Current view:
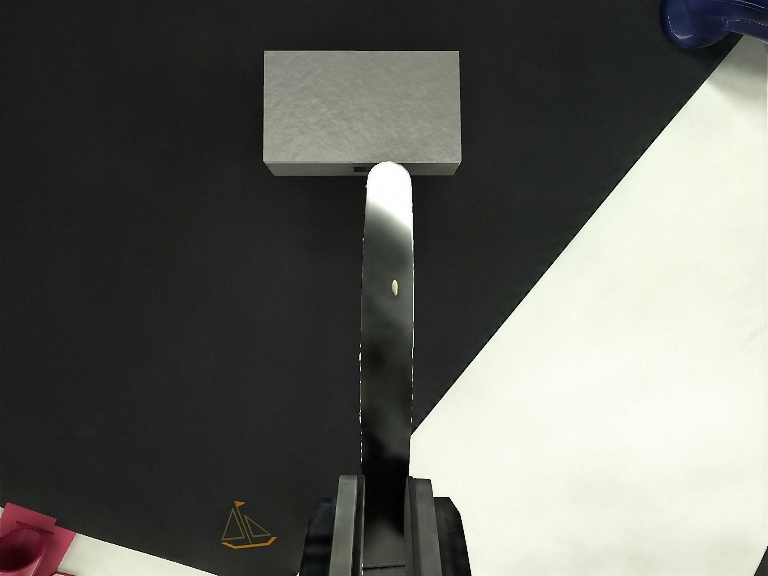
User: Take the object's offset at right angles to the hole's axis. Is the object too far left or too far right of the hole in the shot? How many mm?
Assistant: Right, 2.9 mm
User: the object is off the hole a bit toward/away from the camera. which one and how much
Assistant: toward, 7.9 mm
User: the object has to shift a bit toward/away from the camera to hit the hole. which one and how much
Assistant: away, 7.9 mm
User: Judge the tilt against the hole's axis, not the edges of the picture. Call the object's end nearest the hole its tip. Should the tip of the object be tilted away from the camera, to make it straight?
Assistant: Yes
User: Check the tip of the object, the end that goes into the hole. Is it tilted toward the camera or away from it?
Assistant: Toward the camera
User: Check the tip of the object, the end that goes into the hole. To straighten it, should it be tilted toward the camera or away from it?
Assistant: Away from it
